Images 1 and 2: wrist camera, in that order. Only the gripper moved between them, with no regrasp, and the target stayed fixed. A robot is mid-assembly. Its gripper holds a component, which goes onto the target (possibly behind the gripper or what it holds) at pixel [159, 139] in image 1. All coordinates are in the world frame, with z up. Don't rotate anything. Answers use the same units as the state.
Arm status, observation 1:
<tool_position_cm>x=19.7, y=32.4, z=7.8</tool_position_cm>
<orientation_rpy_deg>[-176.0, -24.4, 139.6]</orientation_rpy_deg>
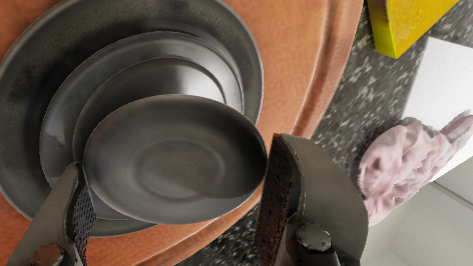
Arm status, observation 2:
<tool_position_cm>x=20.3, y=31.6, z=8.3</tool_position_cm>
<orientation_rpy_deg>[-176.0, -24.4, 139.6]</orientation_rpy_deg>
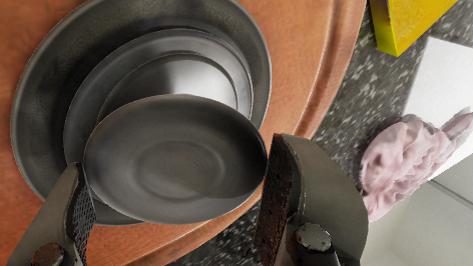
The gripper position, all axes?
x=20.3, y=31.6, z=8.3
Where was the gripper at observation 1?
x=19.7, y=32.4, z=7.8
